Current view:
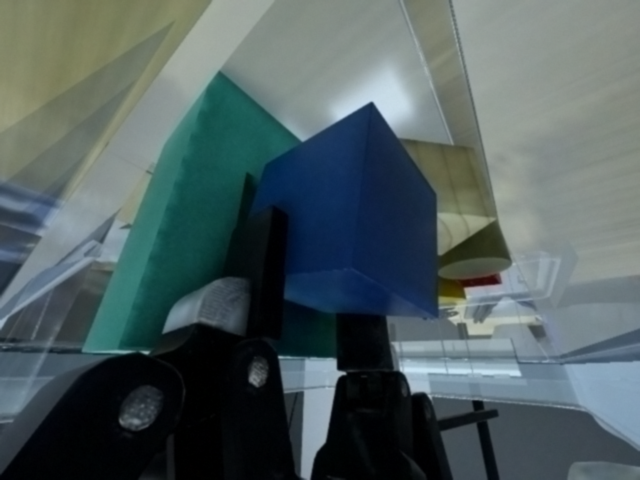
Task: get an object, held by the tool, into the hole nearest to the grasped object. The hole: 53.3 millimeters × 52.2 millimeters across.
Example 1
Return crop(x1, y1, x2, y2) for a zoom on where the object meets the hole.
crop(160, 90, 440, 370)
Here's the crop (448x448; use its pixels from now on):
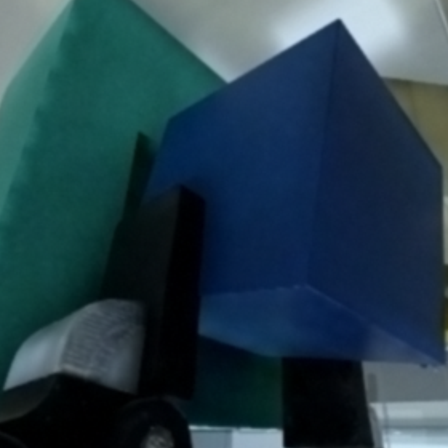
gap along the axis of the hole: 6.3 mm
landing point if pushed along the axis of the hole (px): (203, 249)
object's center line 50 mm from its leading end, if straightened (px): (387, 178)
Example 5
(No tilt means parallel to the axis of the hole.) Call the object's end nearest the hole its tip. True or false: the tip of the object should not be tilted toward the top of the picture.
True
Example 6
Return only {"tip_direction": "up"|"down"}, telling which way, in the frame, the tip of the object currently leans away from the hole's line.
{"tip_direction": "up"}
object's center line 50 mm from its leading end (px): (388, 207)
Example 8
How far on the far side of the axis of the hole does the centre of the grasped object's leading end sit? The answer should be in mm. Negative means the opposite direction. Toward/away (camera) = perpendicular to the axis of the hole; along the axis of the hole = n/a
-0.2
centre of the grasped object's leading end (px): (218, 244)
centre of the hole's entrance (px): (203, 248)
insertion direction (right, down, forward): [-0.75, 0.28, 0.59]
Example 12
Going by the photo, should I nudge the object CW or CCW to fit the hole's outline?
Nudge it 4° CCW.
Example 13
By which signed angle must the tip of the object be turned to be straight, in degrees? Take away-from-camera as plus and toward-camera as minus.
-5°
